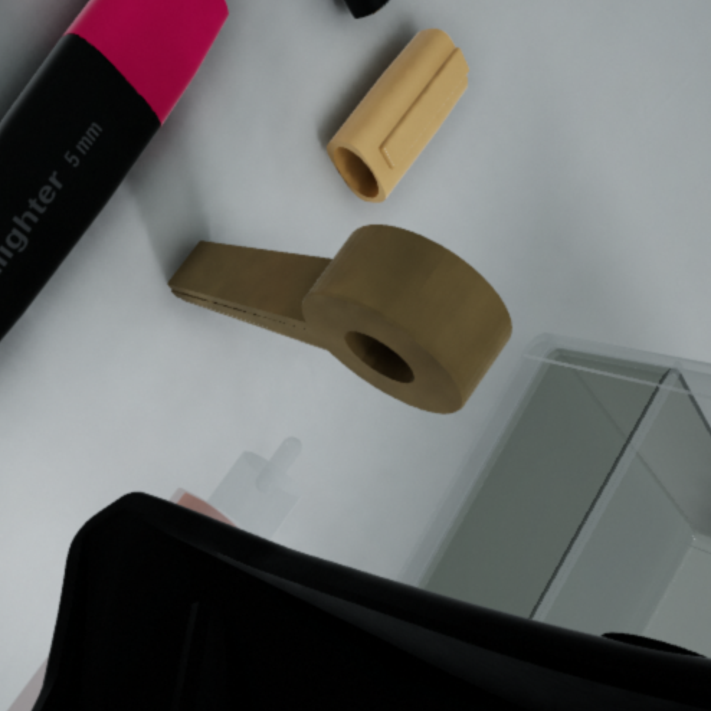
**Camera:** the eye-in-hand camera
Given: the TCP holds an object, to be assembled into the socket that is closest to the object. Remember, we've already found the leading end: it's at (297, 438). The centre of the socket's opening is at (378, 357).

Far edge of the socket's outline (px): (370, 367)
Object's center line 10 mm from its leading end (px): (264, 484)
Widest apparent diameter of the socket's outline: 82 px
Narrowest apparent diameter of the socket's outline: 27 px
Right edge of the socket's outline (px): (413, 381)
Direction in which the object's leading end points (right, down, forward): [0.58, -0.77, 0.26]
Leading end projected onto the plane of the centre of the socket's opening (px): (367, 341)
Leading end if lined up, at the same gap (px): (311, 452)
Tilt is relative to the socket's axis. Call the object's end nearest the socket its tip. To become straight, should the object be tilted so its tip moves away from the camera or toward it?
It should be tilted so its tip moves toward the camera.
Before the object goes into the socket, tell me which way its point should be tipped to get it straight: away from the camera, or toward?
Toward
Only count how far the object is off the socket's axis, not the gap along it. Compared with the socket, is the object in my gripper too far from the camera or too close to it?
It's too close to the camera.
